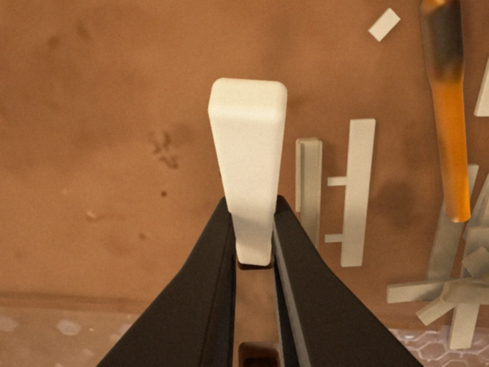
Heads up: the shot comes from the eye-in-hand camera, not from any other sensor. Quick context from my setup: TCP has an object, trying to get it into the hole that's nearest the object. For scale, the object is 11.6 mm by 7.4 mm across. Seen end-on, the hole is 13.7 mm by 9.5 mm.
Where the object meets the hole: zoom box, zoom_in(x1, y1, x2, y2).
zoom_in(200, 160, 320, 280)
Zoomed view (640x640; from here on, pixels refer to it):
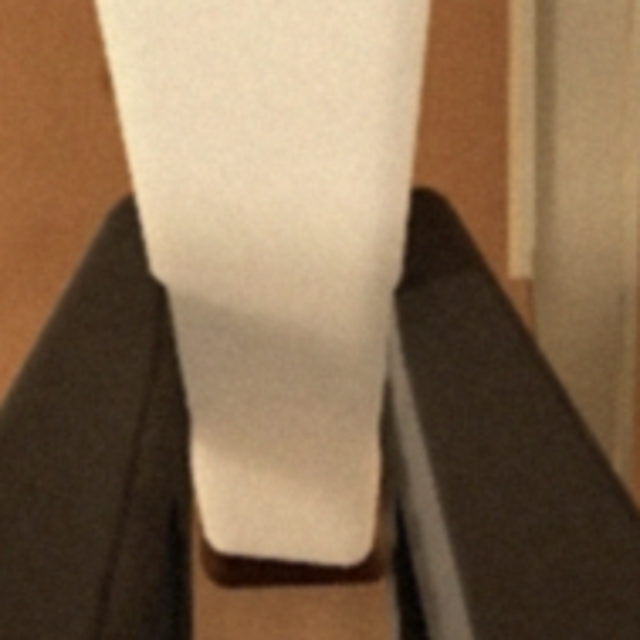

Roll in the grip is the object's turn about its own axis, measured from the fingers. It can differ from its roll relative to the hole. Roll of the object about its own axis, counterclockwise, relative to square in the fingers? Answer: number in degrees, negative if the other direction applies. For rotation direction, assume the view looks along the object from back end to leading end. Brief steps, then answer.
Across its leading end, its midline runs from (209, 503) to (373, 520)
Square in the fingers, that would run from (208, 514) to (373, 510)
So it's rolled about 7° clockwise
Answer: -7

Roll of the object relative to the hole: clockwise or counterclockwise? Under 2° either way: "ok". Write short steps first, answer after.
Across its leading end, its midline runs from (209, 503) to (373, 520)
Matched to the hole, that would run from (208, 515) to (373, 509)
So it's rolled about 8° clockwise
Answer: Clockwise

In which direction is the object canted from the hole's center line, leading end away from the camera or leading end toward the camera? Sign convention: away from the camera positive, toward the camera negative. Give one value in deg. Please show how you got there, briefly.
If it were straight, the object would be seen about 22° from end-on
It's seen about 15° from end-on
Its back end leans 22 - 15 = 7° toward the camera, so its leading end points away from the camera
Answer: 7

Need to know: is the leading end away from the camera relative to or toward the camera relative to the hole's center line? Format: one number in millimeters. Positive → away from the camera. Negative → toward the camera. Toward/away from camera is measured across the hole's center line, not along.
0.3

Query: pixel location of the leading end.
(291, 512)

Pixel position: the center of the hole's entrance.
(297, 520)

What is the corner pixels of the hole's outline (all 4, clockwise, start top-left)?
(198, 460), (391, 453), (400, 582), (199, 589)

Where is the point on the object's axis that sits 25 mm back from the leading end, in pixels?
(286, 400)

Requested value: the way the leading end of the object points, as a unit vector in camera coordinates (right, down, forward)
[0.04, 0.43, 0.90]

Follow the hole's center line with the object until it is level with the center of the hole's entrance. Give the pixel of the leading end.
(291, 516)
